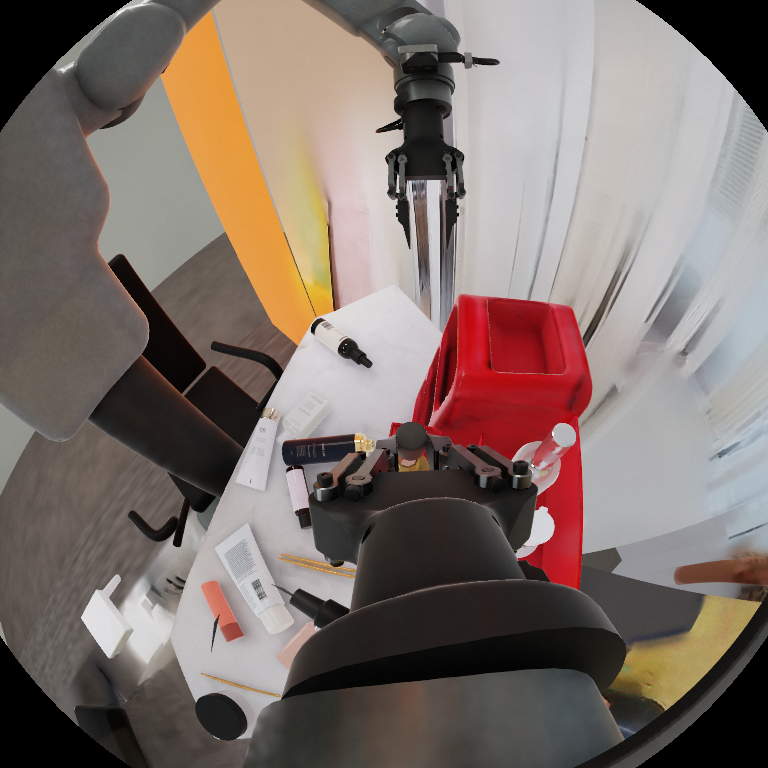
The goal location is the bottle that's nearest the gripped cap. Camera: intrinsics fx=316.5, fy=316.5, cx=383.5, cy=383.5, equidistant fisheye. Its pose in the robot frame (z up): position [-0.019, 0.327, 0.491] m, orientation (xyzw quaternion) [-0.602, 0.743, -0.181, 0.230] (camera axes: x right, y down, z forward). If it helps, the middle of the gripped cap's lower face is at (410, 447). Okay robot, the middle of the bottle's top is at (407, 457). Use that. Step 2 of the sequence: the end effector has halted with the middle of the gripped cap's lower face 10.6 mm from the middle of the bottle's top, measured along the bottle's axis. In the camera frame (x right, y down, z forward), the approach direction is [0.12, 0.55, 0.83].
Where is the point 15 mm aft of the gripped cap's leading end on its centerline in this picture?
(411, 439)

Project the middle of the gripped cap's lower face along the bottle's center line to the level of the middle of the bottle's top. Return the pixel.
(411, 452)

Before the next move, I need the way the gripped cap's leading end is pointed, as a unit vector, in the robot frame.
[0.03, 0.07, -1.00]

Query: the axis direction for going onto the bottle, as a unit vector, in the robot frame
[0.00, 0.00, -1.00]

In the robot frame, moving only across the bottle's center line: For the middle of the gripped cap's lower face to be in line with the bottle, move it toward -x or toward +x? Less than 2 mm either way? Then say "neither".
-x

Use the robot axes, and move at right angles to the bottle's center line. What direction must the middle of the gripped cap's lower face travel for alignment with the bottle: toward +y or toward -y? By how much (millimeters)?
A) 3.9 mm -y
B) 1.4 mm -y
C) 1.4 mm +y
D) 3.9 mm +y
D

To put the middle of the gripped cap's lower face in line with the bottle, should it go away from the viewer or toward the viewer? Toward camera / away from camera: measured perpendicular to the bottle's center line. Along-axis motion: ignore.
Toward

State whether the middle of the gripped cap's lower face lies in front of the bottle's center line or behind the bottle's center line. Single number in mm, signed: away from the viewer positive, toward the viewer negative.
+3.9

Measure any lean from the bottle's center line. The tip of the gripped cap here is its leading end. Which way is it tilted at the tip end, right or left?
left

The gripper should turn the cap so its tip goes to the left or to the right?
So the tip goes to the right.
